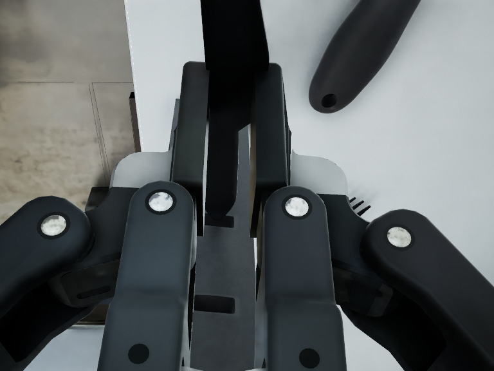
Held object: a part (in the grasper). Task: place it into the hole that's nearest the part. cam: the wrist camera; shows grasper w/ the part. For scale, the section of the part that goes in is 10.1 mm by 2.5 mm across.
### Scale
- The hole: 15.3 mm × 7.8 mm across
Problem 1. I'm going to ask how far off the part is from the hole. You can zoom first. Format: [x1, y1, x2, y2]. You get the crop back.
[160, 140, 270, 250]
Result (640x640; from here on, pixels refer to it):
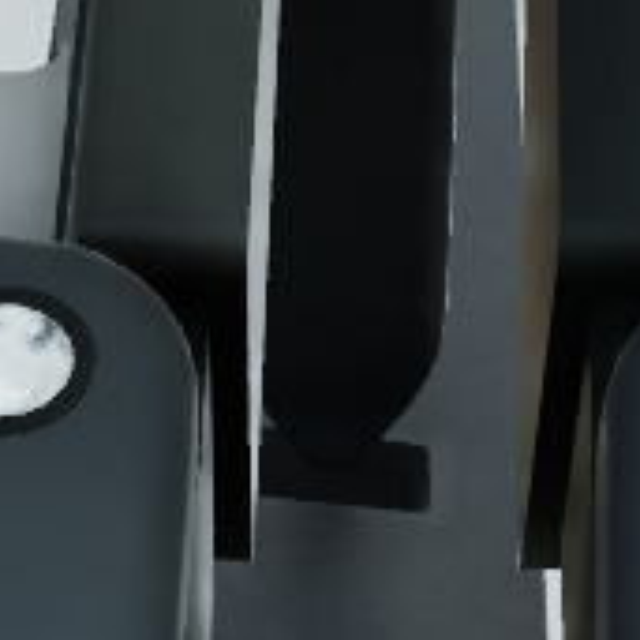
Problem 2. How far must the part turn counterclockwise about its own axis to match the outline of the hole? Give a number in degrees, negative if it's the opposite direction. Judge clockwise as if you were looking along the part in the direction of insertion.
-3
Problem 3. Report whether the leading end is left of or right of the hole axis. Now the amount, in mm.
left, 0.1 mm
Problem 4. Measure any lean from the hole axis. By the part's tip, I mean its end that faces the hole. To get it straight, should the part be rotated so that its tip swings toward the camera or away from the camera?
Toward the camera
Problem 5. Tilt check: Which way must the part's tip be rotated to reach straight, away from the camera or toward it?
The tip must be rotated 31° toward the camera.
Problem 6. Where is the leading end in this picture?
(329, 453)
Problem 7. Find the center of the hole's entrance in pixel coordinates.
(328, 467)
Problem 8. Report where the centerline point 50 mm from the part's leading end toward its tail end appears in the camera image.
(342, 210)
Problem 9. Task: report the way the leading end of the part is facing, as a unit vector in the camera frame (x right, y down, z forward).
[-0.07, 0.34, 0.94]
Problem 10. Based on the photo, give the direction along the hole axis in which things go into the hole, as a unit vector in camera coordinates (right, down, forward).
[-0.16, 0.77, 0.62]
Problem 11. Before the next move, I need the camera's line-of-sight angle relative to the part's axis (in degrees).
17°
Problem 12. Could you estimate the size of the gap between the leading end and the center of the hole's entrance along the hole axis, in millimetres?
1.7 mm
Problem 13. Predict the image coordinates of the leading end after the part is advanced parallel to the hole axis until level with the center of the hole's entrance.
(326, 469)
